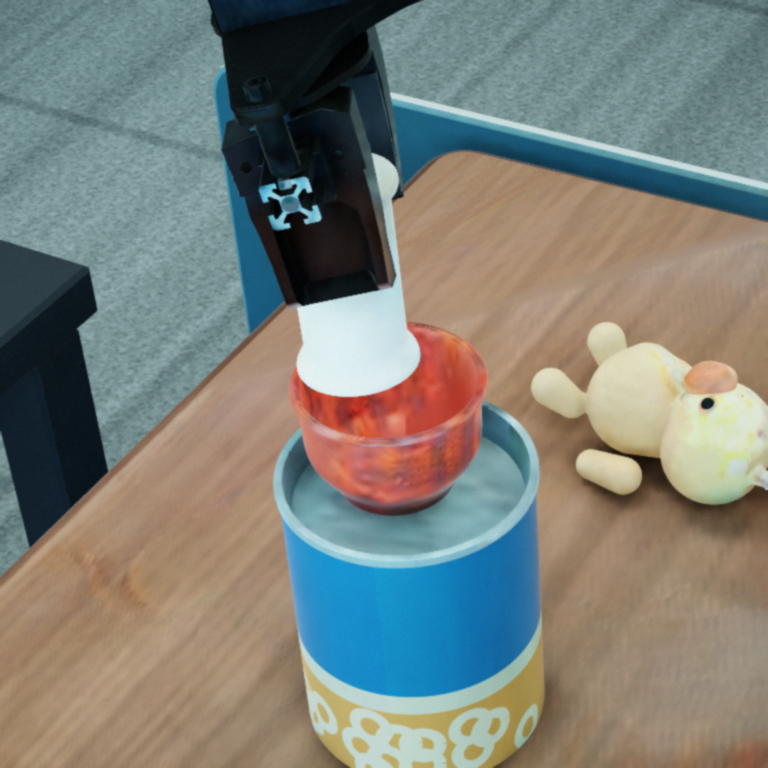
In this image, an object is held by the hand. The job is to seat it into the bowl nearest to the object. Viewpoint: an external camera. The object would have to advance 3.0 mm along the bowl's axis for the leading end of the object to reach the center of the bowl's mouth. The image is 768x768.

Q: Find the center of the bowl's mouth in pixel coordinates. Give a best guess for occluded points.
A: x=387, y=379
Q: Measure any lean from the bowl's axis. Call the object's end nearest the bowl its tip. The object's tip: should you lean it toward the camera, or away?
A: away
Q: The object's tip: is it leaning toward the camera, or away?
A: toward
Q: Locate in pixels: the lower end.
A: x=358, y=361
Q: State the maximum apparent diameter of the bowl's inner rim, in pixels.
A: 180 px
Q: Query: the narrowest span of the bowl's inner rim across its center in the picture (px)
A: 110 px
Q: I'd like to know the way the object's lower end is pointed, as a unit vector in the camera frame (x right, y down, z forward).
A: [0.11, 0.82, 0.56]
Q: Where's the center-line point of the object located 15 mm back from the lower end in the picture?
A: x=351, y=308
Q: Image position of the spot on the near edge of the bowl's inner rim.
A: x=393, y=436
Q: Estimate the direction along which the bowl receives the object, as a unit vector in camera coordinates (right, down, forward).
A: [0.08, 0.78, 0.62]
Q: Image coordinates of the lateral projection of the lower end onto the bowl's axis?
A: x=386, y=369
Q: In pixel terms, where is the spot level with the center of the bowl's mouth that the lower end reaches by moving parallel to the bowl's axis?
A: x=359, y=371
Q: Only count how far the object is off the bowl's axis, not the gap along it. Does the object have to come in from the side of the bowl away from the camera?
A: Yes
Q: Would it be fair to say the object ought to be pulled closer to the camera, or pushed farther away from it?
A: pulled
